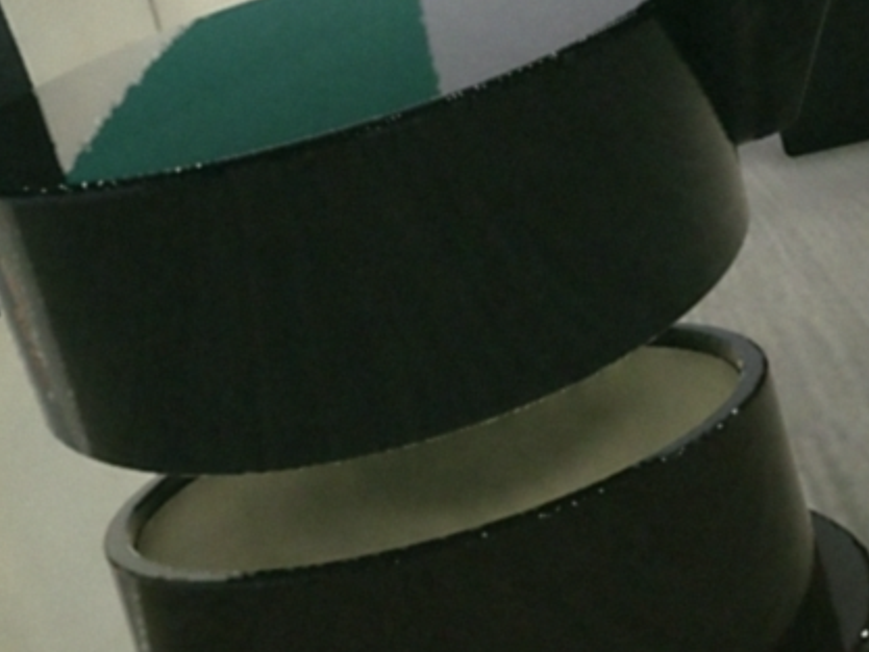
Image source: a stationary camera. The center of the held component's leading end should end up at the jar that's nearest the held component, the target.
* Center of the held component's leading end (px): [386, 276]
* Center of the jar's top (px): [430, 429]
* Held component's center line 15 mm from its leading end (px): [320, 50]
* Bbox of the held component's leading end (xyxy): [38, 140, 750, 478]
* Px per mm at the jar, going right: 16.9
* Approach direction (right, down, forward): [0.27, 0.96, 0.07]
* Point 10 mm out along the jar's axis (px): [384, 268]
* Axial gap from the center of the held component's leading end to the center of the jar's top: 8.8 mm
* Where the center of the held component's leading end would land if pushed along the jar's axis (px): [424, 408]
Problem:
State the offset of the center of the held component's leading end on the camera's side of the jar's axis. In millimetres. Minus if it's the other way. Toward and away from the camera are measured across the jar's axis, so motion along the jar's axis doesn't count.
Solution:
-5.4
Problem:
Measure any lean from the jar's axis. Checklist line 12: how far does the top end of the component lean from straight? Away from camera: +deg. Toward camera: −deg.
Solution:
-13°
